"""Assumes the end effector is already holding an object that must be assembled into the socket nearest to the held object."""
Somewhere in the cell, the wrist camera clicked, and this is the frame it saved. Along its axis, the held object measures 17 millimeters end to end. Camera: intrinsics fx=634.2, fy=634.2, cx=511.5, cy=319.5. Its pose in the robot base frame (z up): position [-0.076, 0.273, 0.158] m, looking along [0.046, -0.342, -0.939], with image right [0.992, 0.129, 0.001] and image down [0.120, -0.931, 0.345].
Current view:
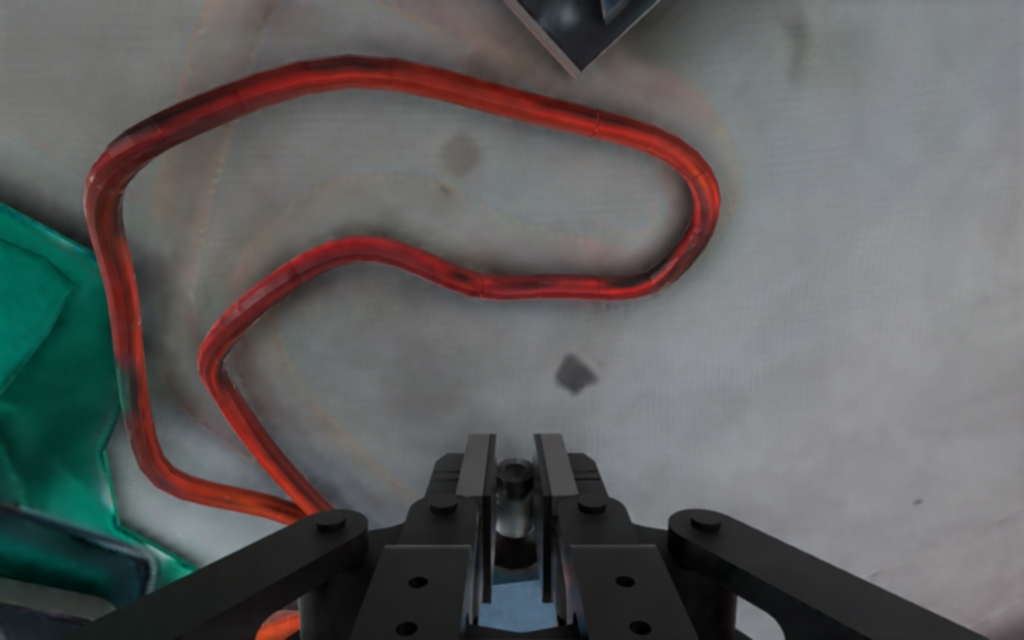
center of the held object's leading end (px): (514, 528)
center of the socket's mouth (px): (513, 548)
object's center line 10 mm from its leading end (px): (514, 494)
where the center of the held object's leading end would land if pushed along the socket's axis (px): (514, 533)
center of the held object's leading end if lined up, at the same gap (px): (514, 543)

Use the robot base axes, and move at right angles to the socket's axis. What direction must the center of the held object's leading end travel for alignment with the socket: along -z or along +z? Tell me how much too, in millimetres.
5.5 mm +z

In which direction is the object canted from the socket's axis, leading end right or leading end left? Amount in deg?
0.2° left

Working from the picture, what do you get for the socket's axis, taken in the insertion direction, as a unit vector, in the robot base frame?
[0.13, -0.99, 0.00]

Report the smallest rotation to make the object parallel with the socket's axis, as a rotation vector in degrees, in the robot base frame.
[-1, 0, 0]

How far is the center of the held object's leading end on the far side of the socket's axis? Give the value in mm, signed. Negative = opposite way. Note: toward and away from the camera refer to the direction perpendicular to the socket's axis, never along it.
5.5

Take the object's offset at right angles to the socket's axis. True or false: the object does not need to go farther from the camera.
True

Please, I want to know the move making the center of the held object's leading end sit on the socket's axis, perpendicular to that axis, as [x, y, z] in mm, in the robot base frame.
[-0.2, 0.0, 5.5]
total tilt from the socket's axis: 0.6°
